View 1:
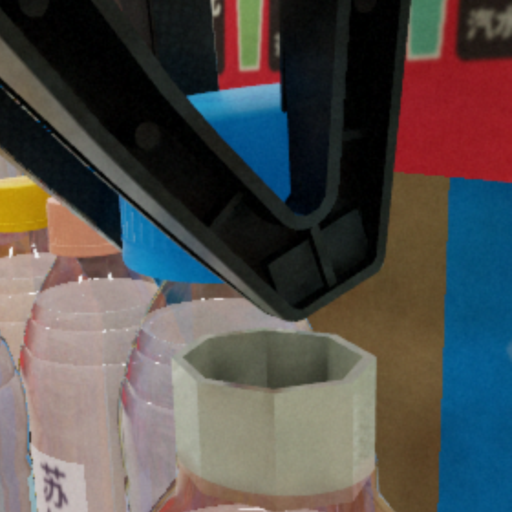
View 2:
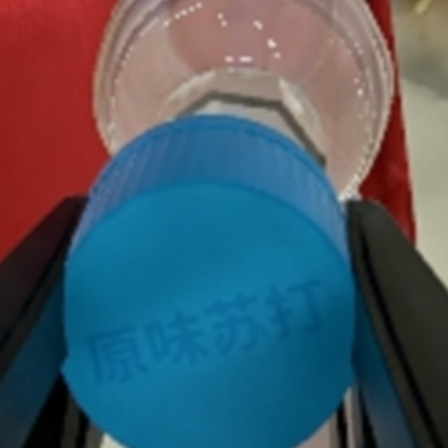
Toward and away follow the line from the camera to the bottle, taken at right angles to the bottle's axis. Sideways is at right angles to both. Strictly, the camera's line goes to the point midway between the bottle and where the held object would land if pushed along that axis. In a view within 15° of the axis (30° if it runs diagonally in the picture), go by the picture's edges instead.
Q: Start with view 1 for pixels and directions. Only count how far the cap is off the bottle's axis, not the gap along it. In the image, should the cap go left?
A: No
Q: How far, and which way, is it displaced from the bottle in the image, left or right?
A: 2.9 mm left
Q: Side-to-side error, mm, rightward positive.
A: -2.9 mm
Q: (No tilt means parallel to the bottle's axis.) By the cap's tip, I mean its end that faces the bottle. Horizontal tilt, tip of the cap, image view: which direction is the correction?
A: Left
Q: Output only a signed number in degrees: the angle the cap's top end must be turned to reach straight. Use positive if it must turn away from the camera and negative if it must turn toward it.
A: 2.3
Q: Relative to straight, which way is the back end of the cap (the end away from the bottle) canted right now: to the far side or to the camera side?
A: Camera side
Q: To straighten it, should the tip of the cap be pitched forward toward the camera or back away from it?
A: The tip should be pitched forward toward the camera.
